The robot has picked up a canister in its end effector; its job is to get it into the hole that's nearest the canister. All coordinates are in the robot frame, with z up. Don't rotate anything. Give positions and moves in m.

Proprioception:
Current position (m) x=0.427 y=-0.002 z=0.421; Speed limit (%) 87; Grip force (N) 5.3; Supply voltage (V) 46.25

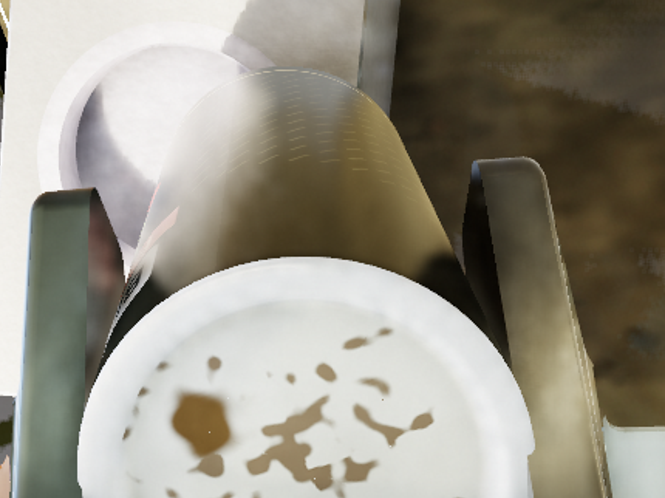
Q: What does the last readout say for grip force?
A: 5.3 N
